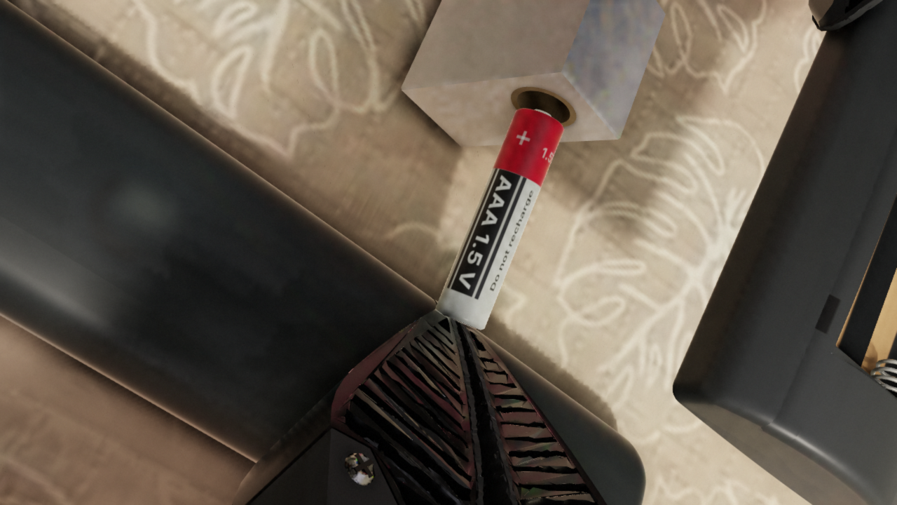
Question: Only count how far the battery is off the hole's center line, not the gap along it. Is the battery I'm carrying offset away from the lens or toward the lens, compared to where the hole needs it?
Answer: It's offset toward the lens.
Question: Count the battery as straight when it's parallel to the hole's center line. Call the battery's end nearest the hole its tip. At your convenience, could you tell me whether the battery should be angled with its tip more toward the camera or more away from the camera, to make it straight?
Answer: Away
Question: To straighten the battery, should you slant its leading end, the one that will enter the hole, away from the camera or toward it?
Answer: away
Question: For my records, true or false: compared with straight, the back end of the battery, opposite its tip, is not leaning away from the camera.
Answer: False
